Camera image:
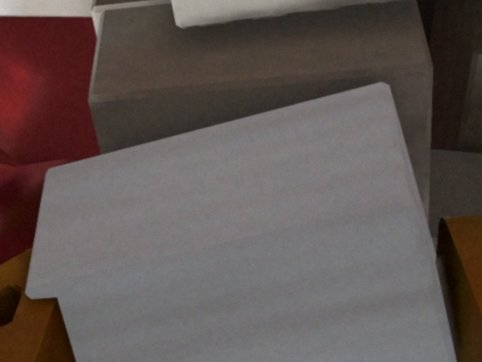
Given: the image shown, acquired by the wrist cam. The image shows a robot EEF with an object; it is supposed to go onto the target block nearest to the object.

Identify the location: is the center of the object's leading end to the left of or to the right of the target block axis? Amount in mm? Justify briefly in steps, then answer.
Leading end at (248, 216), target block at (267, 181)
Gap along the axis ≈ 5.9 mm
Pushed straight on, it lands at (247, 180)
Its miss has a component of 19.7 px to the left
Scale that way ≈ 9.08 px/mm
Offset = 19.7 / 9.08 = 2.2 mm
Final answer: Left, 2.2 mm

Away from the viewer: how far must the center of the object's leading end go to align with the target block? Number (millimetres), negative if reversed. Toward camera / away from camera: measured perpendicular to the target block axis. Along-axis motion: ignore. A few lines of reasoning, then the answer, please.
Leading end at (248, 216), target block at (267, 181)
Gap along the axis ≈ 5.9 mm
Pushed straight on, it lands at (247, 180)
Its miss has a component of 2.0 px toward the viewer
Scale that way ≈ 6.81 px/mm
Offset = 2.0 / 6.81 = 0.3 mm
Final answer: 0.3

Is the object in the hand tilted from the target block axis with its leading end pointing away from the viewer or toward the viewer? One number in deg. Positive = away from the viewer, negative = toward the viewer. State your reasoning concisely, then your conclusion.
If it were straight, the object would be seen about 43° from end-on
It's seen about 44° from end-on
Its rear end leans 44 - 43 = 1° away from the viewer, so its leading end points toward the viewer
Final answer: -1

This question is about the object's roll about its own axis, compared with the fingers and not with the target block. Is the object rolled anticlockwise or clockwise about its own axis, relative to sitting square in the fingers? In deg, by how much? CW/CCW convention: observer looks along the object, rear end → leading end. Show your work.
Across its leading end, its midline runs from (95, 252) to (415, 177)
Square in the fingers, that would run from (85, 229) to (418, 203)
So it's rolled about 12° anticlockwise
Final answer: Anticlockwise, 12°

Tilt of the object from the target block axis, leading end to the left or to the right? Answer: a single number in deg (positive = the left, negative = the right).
0

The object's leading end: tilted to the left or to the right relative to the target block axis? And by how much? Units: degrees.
0°

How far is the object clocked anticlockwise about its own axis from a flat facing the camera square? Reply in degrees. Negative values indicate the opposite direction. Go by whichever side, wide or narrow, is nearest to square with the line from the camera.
16

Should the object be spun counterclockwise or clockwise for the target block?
Clockwise

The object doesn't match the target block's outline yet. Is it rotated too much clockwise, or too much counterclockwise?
It's rotated too much counterclockwise.

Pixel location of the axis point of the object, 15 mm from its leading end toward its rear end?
(251, 325)

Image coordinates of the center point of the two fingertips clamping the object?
(256, 258)

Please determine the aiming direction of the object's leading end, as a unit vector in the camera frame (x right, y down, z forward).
[0.03, -0.70, 0.72]

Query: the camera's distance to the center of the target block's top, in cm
11.8 cm

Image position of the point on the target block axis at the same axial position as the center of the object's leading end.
(269, 218)

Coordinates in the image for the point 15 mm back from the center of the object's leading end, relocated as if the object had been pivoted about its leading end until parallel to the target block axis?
(251, 323)
